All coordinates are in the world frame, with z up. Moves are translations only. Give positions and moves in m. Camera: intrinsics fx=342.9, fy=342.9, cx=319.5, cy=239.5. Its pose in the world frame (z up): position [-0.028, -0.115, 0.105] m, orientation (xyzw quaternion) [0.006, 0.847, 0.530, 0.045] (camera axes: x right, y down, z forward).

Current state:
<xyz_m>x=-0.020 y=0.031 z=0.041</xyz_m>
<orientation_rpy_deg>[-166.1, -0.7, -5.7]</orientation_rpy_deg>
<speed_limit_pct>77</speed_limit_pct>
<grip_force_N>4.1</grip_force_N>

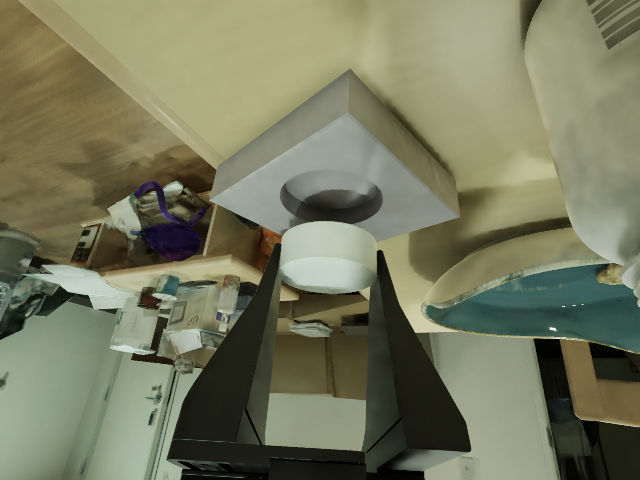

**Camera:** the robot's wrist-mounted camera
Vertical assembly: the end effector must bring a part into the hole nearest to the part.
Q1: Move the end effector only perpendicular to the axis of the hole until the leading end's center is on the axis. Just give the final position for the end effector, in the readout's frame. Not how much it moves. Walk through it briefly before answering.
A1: Now at x=-0.020 y=0.031 z=0.041
Move by x=-0.001 y=-0.013 z=0.000
x: -0.020 - 0.001 = -0.021
y: 0.031 - 0.013 = 0.018
z: 0.041 + 0.000 = 0.041
Answer: x=-0.021 y=0.018 z=0.041
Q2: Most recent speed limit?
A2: 77%
